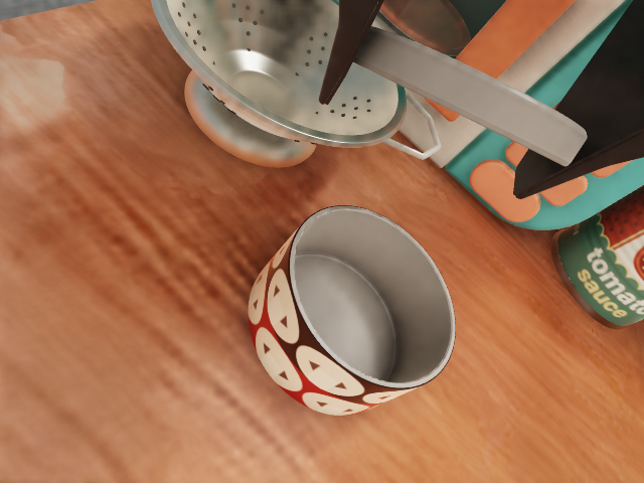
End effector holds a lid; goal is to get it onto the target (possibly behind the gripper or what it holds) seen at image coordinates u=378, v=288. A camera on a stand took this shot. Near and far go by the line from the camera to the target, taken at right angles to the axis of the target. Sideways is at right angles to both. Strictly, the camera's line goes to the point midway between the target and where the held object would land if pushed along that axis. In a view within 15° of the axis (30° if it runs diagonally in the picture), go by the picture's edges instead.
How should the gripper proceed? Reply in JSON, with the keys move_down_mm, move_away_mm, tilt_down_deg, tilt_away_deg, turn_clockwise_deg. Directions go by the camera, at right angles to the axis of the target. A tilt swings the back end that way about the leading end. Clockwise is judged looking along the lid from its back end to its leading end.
{"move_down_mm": 24.2, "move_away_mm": -23.5, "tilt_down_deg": 19, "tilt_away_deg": -22, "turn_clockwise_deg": 0}
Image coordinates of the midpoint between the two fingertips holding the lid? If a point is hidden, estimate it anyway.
[424, 137]
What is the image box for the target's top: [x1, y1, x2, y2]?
[289, 204, 456, 389]
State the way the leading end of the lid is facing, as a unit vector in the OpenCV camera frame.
[-0.41, 0.84, 0.35]
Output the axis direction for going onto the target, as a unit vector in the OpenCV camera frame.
[-0.49, 0.51, 0.71]
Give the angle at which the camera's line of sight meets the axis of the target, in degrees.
46°
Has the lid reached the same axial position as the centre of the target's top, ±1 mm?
No
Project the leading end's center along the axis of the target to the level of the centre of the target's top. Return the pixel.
[364, 202]
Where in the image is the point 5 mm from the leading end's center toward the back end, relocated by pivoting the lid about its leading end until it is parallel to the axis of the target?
[466, 99]
